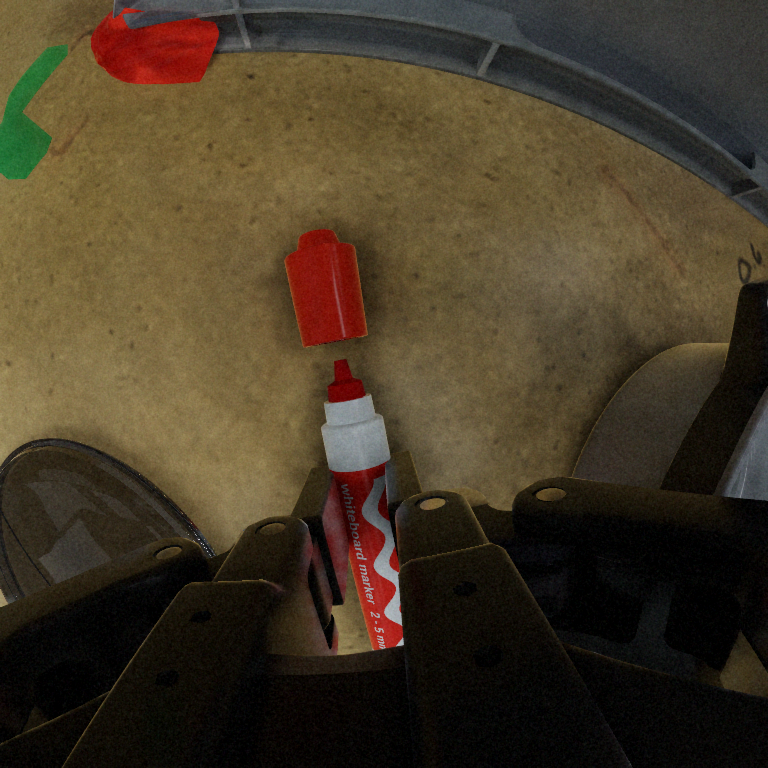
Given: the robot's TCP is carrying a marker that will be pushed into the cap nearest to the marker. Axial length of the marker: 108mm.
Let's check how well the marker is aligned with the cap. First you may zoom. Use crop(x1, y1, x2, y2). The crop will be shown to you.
crop(220, 300, 440, 520)
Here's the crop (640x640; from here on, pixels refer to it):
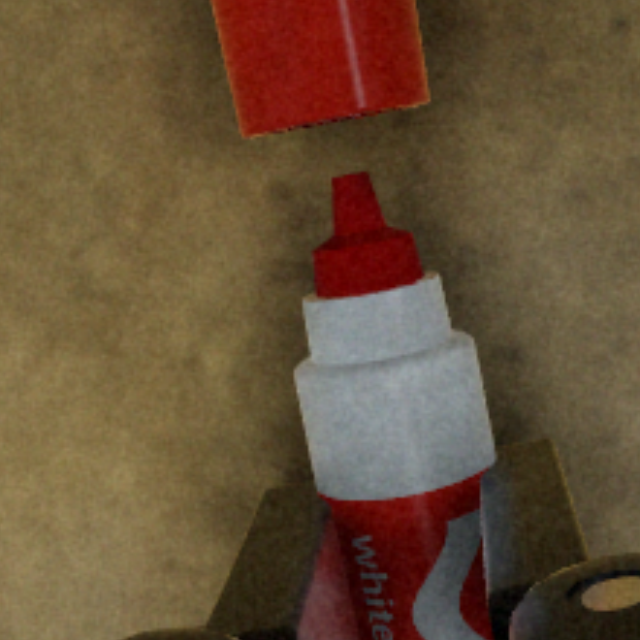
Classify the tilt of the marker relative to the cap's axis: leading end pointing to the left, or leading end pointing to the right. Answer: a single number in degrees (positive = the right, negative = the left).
1
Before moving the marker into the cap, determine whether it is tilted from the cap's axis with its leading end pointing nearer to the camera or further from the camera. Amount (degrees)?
1 deg further
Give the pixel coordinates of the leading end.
[349, 174]
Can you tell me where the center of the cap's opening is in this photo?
[336, 120]
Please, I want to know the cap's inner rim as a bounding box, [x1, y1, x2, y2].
[259, 105, 413, 135]
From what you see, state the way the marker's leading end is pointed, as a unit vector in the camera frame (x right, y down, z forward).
[-0.17, -0.98, -0.09]
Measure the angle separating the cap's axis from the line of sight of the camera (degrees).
89
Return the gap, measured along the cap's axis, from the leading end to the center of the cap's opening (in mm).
4.8
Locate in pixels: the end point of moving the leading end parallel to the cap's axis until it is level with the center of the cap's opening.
[339, 120]
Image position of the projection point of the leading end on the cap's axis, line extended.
[346, 175]
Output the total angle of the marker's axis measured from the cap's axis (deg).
1
